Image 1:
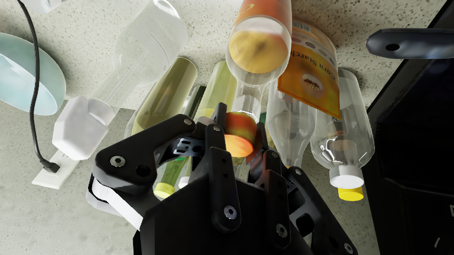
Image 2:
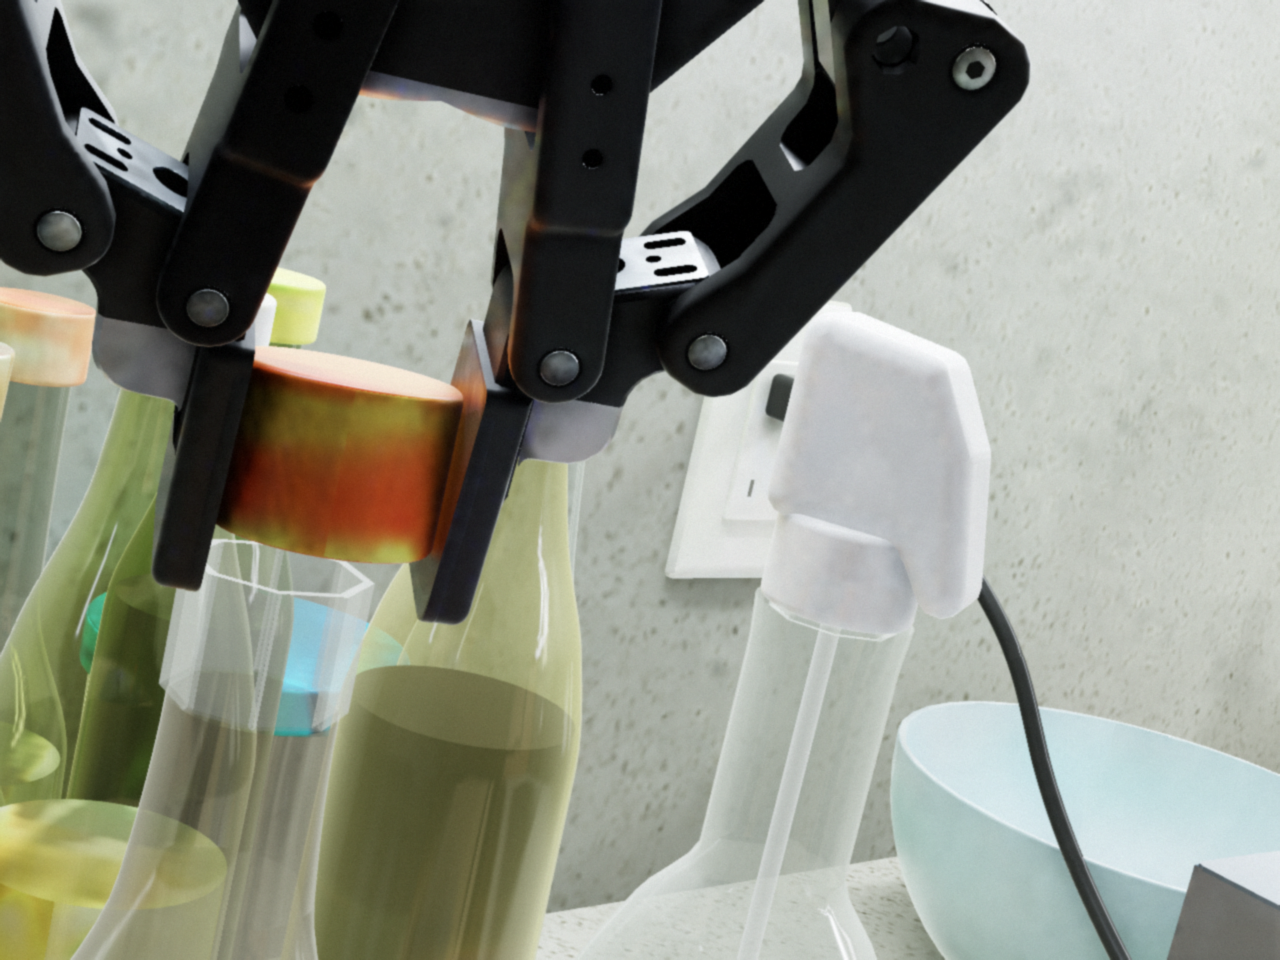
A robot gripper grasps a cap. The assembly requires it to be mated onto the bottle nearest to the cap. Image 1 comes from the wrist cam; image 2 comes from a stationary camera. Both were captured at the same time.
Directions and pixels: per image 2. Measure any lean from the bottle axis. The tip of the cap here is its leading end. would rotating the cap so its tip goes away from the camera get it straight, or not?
yes
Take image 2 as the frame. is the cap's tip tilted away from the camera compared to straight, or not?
no
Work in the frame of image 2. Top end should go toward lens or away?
toward
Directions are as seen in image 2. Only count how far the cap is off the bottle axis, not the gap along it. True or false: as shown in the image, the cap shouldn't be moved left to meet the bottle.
False
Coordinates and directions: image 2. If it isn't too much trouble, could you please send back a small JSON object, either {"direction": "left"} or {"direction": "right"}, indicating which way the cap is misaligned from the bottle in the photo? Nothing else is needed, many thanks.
{"direction": "right"}
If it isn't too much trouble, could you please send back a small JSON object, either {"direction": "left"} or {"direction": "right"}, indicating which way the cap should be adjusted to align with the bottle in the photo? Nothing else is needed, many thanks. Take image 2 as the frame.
{"direction": "left"}
